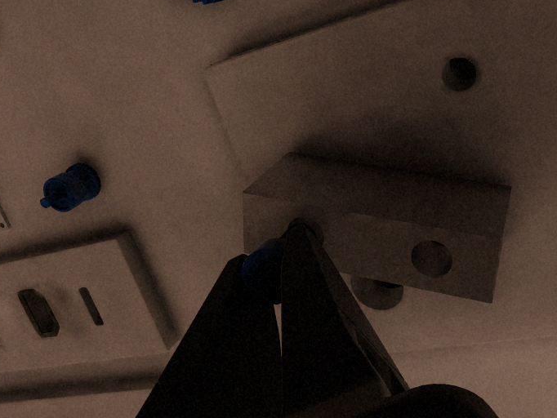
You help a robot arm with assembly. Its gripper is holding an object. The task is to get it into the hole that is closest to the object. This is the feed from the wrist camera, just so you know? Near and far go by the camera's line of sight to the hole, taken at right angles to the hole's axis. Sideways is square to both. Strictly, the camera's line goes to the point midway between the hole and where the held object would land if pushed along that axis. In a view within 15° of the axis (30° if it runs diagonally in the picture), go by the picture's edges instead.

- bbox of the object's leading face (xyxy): [285, 222, 316, 253]
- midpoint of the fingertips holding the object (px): (277, 256)
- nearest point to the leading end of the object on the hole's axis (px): (303, 237)
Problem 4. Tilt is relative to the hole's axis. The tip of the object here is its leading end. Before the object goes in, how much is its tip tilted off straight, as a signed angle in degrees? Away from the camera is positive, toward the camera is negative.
+12.0°
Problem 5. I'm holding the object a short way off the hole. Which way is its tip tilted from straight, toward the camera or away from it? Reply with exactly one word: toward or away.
away
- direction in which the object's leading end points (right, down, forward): [0.19, -0.19, 0.96]
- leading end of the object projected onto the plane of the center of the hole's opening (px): (303, 235)
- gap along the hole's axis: 1 mm
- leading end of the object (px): (301, 238)
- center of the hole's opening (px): (305, 234)
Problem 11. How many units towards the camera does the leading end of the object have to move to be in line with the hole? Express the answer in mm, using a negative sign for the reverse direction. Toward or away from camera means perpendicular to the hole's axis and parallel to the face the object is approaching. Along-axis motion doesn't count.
+1
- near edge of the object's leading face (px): (310, 226)
